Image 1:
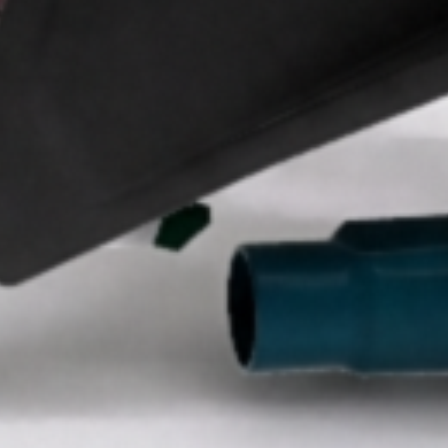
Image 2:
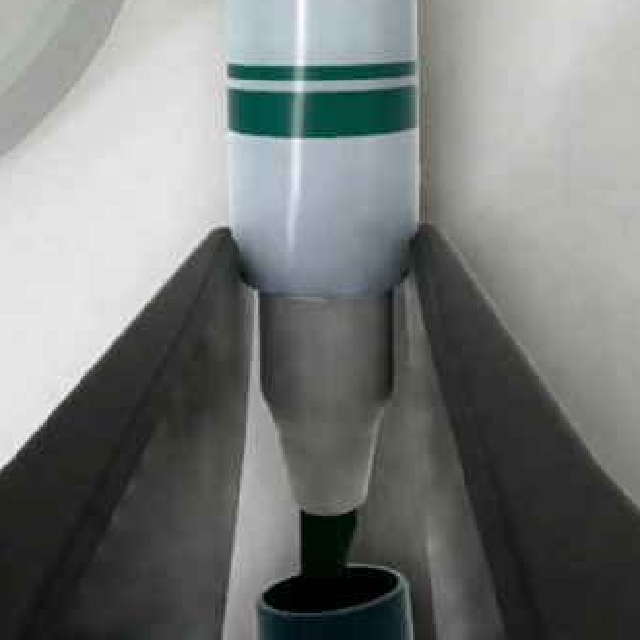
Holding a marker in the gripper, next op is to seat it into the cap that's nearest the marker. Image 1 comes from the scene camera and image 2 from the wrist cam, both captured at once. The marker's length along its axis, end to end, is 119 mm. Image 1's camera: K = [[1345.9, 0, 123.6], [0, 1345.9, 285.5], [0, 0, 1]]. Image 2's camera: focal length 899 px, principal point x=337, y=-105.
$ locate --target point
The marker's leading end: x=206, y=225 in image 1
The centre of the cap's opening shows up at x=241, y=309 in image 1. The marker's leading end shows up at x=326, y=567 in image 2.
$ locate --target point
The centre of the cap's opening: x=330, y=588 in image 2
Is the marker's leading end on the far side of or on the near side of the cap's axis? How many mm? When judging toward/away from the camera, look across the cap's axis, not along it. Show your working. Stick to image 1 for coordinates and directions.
Image 1: leading end at x=206, y=225, cap at x=241, y=309
Image 2: leading end at x=326, y=567, cap at x=330, y=588
Let g be the gap along the axis, d the offset away from image 1's camera, and s the offset downward in image 1
s ≈ -9.0 mm
In image 1 it looks 3.2 mm out along the axis: 0.97 g + 0.23 d + 0.01 s = 3.2
In image 2 it looks -0.2 mm across the axis (right is positive): 0.98 d - 0.2 s = -0.2
Solving: g = 3.9 mm, d = -2.0 mm
Answer: 2.0 mm to the near side
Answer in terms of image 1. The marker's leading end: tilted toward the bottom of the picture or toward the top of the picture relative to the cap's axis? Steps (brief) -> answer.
Leading end at x=206, y=225
10 mm back along its center line: x=113, y=202
If it were straight, that would be at x=111, y=229
The difference has a component of 27.1 px toward the top of the picture
At about 9.68 px/mm, that's 27.1 / 9.68 = 2.8 mm
Its tail end leans asin(2.8 / 10) = 16° that way, so its leading end points toward the bottom of the picture
Answer: down
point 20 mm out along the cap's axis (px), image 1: x=53, y=319
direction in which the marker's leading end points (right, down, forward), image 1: [0.96, 0.23, 0.12]
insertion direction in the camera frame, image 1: [0.99, -0.05, 0.14]
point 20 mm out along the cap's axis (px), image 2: x=310, y=343
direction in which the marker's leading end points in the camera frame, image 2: [0.02, 0.99, -0.13]
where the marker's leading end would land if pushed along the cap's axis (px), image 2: x=330, y=624
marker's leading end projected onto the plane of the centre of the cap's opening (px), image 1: x=241, y=224
